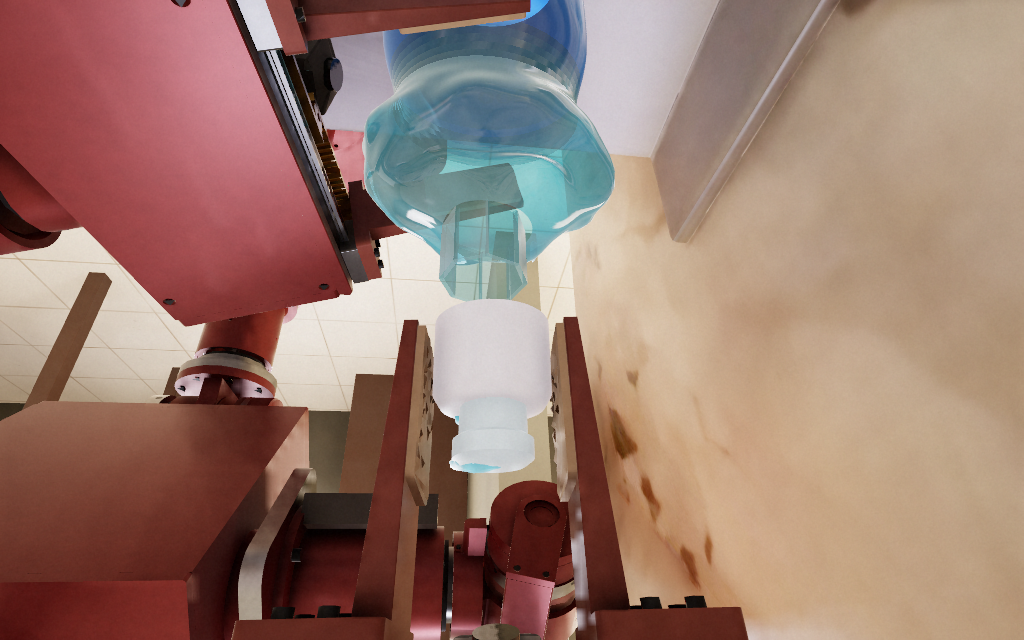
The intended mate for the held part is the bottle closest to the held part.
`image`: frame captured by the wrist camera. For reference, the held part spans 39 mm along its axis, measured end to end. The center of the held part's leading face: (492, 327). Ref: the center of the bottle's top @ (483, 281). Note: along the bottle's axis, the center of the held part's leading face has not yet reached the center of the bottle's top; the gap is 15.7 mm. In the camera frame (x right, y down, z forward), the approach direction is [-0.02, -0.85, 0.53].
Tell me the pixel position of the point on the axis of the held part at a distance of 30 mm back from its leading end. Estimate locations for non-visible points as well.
(492, 434)
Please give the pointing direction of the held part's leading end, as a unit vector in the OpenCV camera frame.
[-0.02, -0.88, 0.47]
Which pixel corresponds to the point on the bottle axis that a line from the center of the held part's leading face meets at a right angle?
(483, 327)
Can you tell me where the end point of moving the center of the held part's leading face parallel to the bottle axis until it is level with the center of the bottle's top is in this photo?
(491, 280)
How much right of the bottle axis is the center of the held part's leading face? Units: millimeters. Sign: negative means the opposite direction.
2
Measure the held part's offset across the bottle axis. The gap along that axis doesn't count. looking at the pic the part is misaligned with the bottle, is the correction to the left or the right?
to the left
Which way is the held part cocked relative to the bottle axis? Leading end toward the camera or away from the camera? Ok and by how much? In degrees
Toward, 4°
